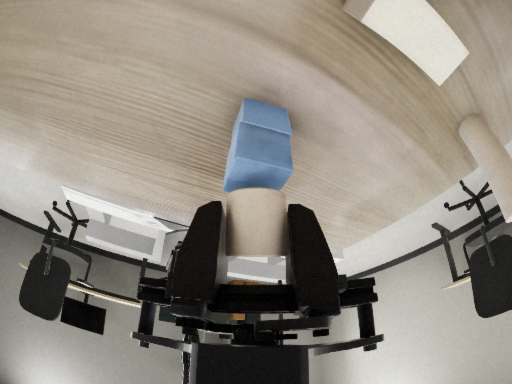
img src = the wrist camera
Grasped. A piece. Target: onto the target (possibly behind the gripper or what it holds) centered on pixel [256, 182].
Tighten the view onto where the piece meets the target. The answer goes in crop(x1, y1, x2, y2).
crop(160, 140, 330, 310)
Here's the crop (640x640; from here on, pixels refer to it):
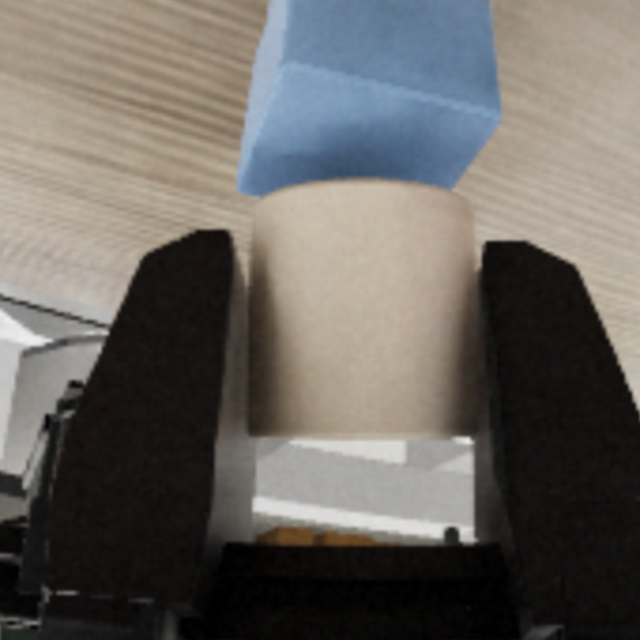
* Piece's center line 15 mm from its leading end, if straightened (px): (362, 313)
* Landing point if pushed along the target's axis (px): (363, 162)
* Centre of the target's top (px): (361, 161)
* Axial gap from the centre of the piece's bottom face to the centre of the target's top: 7.6 mm
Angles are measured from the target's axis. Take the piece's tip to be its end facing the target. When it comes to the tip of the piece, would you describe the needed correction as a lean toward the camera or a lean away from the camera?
Away
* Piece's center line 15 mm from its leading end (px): (363, 324)
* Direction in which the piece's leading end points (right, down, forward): [0.00, -0.96, 0.27]
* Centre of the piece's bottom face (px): (363, 209)
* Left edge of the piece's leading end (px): (252, 208)
